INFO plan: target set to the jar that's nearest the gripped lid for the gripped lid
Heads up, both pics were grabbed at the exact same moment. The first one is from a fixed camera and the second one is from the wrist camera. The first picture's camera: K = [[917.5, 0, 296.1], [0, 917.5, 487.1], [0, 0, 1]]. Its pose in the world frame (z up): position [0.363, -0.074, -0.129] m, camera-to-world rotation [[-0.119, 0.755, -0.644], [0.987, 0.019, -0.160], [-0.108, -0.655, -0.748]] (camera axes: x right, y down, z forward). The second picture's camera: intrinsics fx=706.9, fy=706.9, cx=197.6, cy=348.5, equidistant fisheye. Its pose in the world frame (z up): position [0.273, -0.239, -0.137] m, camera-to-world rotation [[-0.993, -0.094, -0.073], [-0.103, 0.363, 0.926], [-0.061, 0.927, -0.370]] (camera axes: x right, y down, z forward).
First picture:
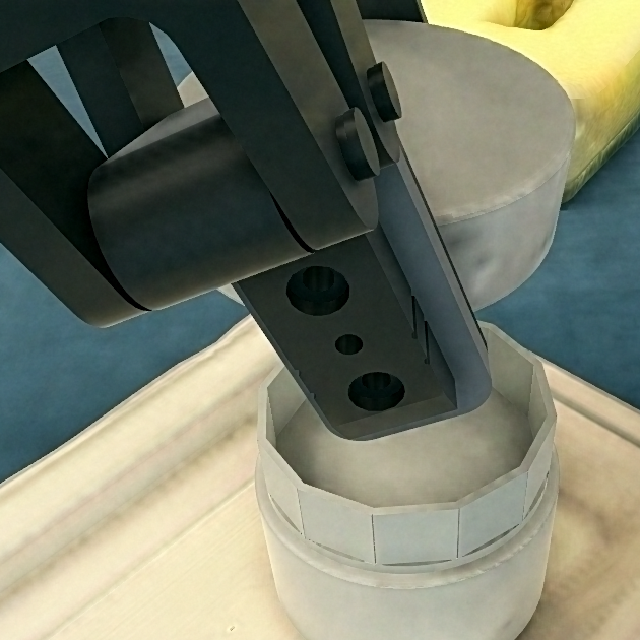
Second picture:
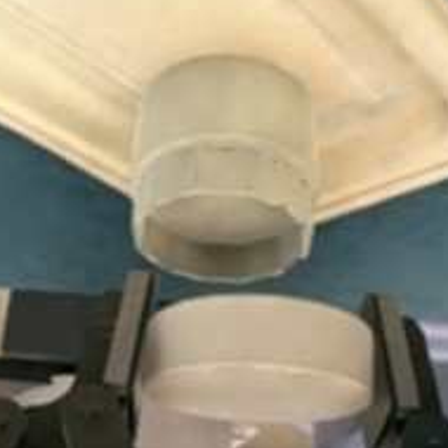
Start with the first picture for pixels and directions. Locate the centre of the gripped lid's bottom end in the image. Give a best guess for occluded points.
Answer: (363, 212)

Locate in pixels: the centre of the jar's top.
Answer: (402, 400)

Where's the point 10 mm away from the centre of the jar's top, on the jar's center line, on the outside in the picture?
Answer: (400, 352)

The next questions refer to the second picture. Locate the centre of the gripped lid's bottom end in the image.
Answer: (260, 334)

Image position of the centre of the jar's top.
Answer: (221, 241)

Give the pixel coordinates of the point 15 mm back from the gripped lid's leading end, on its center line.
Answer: (257, 395)

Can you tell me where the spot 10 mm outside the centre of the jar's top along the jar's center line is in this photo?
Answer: (220, 274)

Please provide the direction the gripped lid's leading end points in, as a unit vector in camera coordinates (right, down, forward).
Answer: [0.07, -0.95, 0.30]

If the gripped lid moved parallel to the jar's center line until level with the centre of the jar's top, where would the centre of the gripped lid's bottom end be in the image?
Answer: (262, 235)

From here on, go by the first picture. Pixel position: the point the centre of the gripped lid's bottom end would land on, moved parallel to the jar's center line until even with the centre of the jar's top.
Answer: (372, 359)

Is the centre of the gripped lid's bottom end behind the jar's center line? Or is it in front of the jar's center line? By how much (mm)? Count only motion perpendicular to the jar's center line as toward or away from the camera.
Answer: behind, 10.3 mm

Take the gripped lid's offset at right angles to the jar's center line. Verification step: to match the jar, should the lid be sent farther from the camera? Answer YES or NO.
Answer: NO

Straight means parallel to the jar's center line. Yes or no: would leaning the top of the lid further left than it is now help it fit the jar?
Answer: yes
